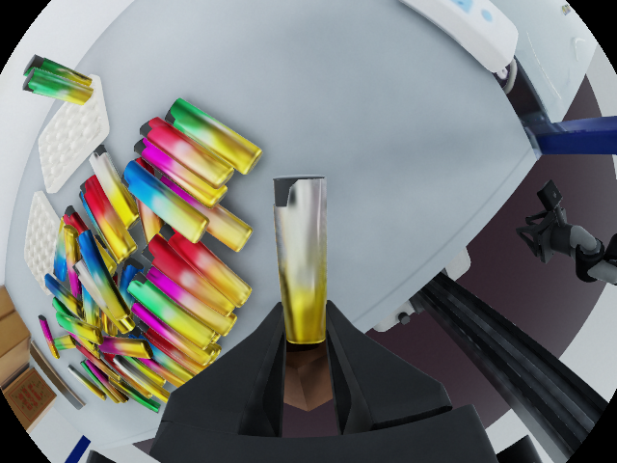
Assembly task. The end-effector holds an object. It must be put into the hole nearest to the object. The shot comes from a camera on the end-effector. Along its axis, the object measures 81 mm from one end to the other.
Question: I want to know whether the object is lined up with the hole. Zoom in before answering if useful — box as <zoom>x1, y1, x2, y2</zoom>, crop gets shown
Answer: <zoom>200, 150, 420, 370</zoom>
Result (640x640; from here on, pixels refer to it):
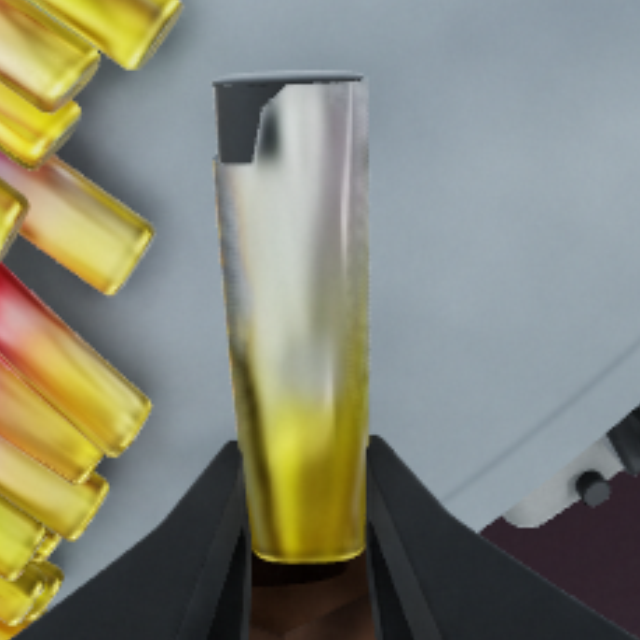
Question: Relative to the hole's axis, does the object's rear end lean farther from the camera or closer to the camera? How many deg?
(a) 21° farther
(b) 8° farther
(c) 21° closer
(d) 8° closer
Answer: d
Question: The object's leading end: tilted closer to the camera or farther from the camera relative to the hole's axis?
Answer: Farther
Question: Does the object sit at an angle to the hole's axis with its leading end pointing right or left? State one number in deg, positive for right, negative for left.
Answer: -5
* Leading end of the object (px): (309, 546)
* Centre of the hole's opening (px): (286, 564)
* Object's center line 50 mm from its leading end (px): (296, 292)
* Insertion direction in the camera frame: [0.14, 0.97, 0.20]
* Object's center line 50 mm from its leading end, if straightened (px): (262, 281)
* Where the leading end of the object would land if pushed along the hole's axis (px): (311, 560)
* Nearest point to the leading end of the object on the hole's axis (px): (283, 550)
